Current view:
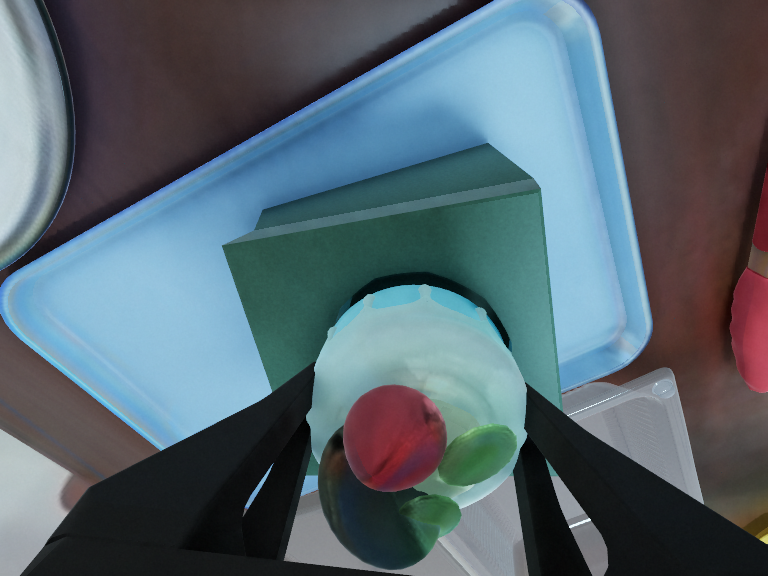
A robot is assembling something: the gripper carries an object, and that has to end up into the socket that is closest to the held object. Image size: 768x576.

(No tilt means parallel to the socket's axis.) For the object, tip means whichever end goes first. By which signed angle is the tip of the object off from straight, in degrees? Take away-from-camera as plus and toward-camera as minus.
+4°

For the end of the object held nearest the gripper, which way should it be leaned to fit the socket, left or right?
left
